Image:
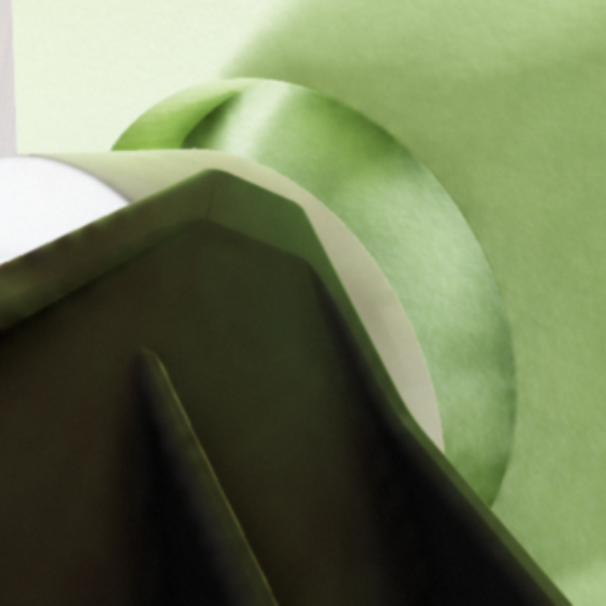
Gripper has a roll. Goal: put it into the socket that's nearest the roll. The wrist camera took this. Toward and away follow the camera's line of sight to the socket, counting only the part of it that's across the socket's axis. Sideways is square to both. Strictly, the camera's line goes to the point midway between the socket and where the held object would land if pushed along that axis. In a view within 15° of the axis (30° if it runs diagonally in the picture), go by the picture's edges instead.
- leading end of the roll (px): (197, 407)
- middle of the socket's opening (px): (249, 336)
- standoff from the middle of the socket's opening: 7.2 mm
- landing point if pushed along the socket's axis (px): (231, 392)
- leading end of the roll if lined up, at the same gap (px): (215, 349)
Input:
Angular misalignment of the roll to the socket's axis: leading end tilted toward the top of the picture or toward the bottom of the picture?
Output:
down
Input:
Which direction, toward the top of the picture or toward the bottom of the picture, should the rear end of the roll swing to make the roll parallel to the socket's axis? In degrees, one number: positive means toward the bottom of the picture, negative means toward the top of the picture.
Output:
4.5
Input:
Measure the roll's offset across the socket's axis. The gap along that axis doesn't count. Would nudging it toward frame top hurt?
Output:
No
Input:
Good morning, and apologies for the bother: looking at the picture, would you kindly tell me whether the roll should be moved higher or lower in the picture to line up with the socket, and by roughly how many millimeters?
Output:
Higher, by 5.7 mm
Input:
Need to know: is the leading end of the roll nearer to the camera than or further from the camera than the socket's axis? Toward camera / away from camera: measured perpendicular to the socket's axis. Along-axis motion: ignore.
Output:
further
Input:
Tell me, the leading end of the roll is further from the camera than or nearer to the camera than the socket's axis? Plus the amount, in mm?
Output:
further, 6.7 mm
